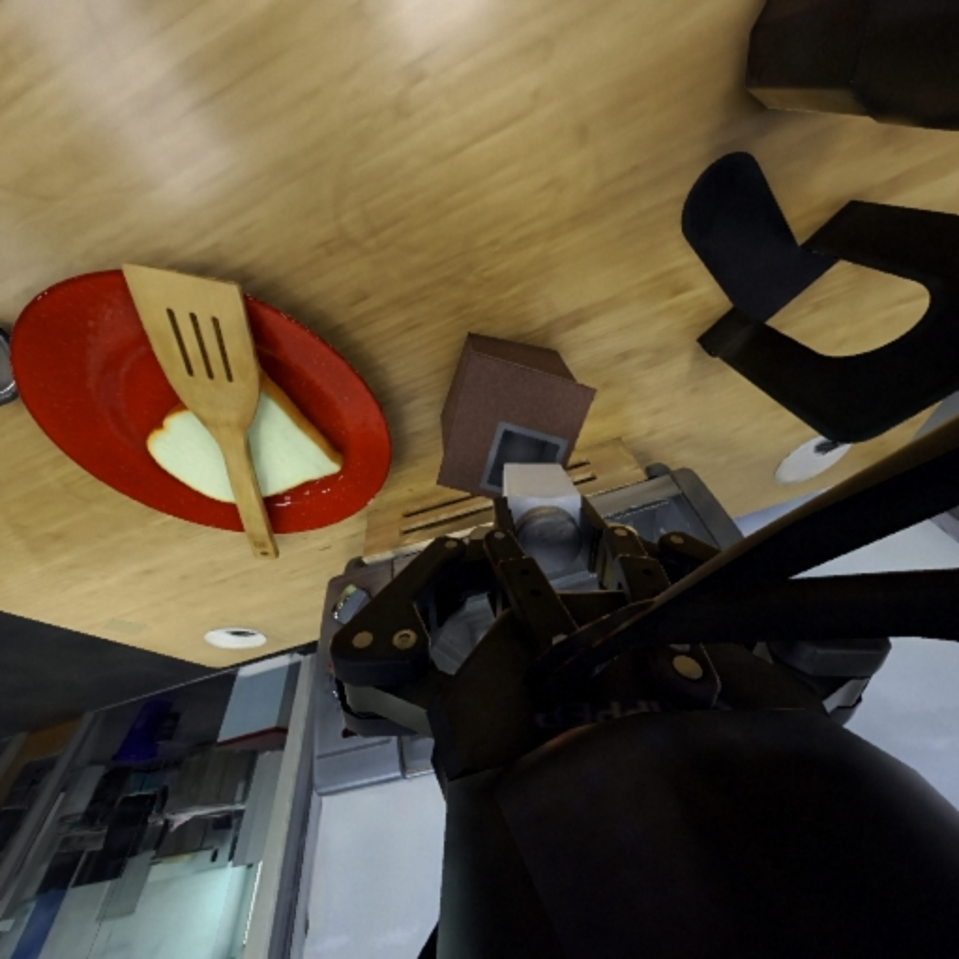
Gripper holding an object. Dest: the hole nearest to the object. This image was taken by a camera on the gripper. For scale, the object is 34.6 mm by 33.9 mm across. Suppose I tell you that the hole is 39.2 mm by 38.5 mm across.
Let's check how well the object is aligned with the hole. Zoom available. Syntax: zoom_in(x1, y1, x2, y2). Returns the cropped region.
zoom_in(450, 410, 640, 600)
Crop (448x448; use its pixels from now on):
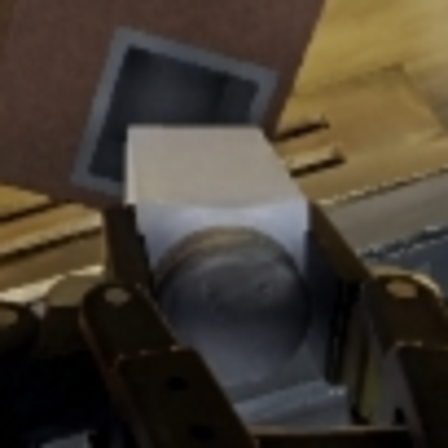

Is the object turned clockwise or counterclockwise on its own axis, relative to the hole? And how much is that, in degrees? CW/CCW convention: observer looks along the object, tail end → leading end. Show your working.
Across its leading end, its midline runs from (125, 188) to (254, 189)
Matched to the hole, that would run from (128, 171) to (250, 205)
So it's rolled about 16° counterclockwise
=> 16 degrees counterclockwise

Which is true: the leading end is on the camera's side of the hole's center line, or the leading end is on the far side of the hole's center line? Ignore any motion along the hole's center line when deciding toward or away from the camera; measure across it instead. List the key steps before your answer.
Leading end at (189, 188), hole at (171, 129)
Gap along the axis ≈ 20.0 mm
Pushed straight in, it lands at (181, 161)
Its miss has a component of 33.6 px away from the camera
Scale that way ≈ 3.3 px/mm
Offset = 33.6 / 3.3 = 10.2 mm
=> Far side
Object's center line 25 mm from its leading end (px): (202, 227)
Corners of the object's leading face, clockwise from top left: (127, 125), (259, 125), (249, 248), (124, 248)
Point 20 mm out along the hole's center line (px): (179, 154)
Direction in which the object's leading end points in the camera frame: [0.02, -0.34, 0.94]
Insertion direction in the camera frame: [0.02, -0.36, 0.93]
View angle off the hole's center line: 20 degrees
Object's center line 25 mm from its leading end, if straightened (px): (202, 230)
